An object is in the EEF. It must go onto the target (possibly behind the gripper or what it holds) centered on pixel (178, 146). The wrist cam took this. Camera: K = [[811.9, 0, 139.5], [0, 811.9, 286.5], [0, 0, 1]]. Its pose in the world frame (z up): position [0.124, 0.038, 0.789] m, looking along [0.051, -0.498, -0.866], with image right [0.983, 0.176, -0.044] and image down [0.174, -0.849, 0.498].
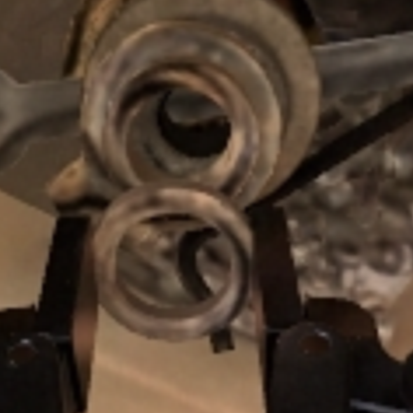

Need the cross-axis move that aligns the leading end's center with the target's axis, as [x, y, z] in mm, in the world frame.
[-2.9, 18.9, 0.0]
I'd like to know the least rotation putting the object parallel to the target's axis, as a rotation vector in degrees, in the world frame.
[1, 1, 0]
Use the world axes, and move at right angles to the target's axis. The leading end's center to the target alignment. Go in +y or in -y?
+y
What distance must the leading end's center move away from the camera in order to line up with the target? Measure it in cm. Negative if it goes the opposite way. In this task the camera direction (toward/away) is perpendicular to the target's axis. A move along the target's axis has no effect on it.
-1.9
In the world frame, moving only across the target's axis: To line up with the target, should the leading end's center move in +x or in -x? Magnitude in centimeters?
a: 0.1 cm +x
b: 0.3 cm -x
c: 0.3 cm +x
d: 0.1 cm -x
b
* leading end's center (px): (173, 257)
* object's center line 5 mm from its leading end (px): (173, 268)
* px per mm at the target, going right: 4.5
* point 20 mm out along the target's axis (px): (178, 181)
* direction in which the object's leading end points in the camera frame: [0.05, -0.48, 0.88]
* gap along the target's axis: 1.6 cm
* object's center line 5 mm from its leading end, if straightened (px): (173, 268)
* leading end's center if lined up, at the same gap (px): (178, 174)
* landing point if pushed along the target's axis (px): (174, 225)
